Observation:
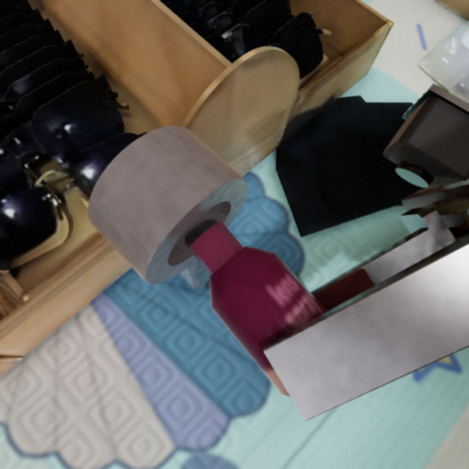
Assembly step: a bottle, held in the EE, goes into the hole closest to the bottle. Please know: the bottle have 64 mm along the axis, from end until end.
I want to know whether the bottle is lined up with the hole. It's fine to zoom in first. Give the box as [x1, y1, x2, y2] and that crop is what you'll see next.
[90, 140, 330, 380]
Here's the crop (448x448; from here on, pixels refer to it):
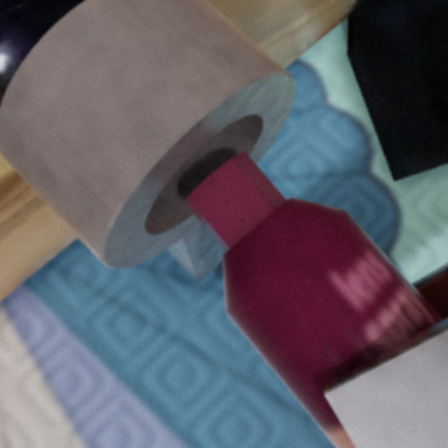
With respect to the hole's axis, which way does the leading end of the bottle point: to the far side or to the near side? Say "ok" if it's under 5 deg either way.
near side
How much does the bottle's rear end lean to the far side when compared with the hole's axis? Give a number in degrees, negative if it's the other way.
9
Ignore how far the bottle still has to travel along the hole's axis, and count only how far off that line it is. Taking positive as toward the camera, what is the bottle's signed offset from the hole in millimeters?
+3 mm
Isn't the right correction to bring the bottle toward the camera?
No
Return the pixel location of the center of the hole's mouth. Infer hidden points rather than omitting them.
(206, 175)
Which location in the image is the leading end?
(214, 177)
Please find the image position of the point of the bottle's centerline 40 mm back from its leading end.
(346, 331)
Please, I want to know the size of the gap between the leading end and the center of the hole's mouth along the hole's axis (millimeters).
2 mm
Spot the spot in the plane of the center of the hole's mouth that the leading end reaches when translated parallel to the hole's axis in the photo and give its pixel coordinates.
(206, 169)
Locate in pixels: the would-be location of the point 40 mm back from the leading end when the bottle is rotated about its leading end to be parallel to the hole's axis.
(363, 320)
